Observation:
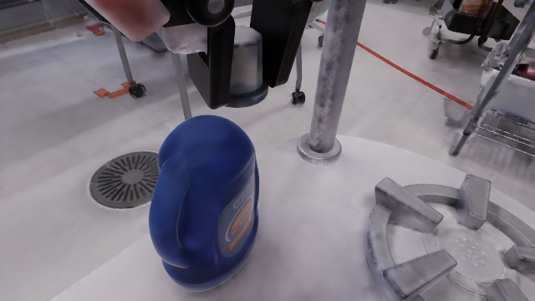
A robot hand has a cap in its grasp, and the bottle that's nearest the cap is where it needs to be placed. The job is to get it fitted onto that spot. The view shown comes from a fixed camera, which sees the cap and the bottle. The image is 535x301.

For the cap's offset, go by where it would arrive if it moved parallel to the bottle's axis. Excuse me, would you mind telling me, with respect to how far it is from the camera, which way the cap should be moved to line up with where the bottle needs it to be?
Farther from the camera
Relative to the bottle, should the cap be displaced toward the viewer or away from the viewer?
Away from the viewer
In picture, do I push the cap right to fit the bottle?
No
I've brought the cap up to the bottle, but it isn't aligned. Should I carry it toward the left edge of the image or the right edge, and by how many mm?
The left edge, 15.6 mm
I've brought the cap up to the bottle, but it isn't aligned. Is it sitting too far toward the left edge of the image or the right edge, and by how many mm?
The right edge, 15.6 mm
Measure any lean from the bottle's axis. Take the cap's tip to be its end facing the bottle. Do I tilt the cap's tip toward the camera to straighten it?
Yes.
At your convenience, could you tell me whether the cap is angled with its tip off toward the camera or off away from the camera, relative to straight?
Away
